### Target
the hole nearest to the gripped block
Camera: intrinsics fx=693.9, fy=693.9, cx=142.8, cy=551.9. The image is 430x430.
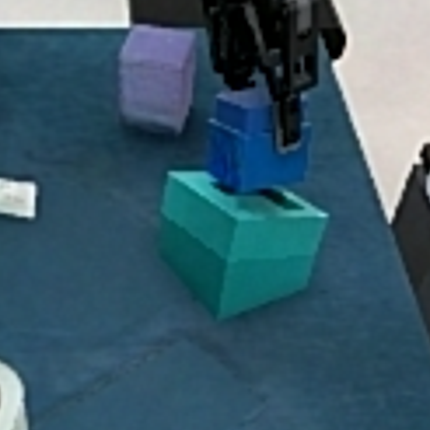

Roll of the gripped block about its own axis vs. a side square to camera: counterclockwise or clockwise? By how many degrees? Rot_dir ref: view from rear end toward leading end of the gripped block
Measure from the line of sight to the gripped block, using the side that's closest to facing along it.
Counterclockwise, 30 degrees

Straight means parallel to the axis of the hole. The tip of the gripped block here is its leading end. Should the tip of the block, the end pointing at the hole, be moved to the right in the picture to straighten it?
No

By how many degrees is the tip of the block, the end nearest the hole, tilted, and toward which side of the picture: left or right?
13° to the right
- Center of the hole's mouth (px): (257, 196)
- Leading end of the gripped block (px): (255, 177)
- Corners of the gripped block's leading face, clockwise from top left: (206, 173), (269, 162), (307, 180), (240, 193)
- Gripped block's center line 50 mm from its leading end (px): (259, 111)
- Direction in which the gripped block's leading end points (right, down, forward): [0.05, 0.72, 0.70]
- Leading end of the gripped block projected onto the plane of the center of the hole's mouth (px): (252, 190)
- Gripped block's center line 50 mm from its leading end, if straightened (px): (272, 112)
